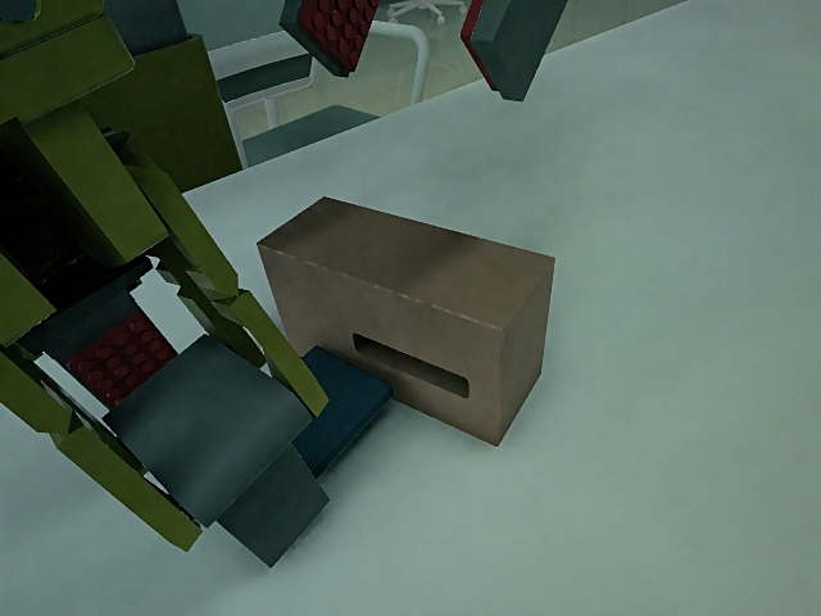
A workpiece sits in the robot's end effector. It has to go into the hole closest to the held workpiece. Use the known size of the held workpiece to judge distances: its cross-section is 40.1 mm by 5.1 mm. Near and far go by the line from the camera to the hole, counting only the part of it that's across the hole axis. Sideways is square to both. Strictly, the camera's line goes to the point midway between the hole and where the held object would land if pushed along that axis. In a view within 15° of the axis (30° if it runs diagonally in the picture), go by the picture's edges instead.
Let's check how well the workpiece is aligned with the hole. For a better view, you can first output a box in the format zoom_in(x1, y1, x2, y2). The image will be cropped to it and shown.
zoom_in(210, 200, 540, 530)
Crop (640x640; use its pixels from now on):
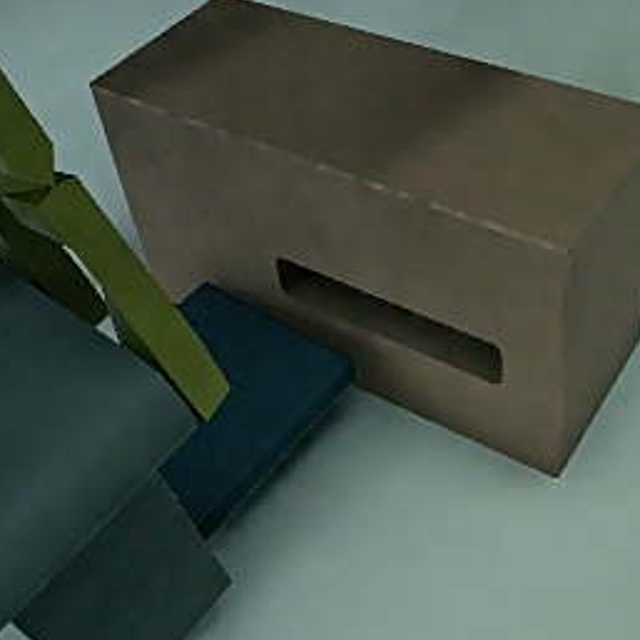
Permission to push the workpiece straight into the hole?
Not yet. Swing the workpiece's rear end 2° right and 10° toward the camera, pivoting on its leading end. Roll it 7° clockwise, as seen from its rear end. Move the workpiece 13.0 mm right and 19.4 mm toward the camera. Then slide it straight in.
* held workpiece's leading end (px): [279, 323]
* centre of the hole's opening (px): [383, 318]
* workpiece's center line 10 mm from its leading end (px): [240, 361]
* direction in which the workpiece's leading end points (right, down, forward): [0.63, -0.62, 0.46]
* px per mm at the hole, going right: 6.0
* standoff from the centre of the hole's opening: 3.2 mm
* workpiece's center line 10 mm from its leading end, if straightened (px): [244, 360]
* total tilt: 10°
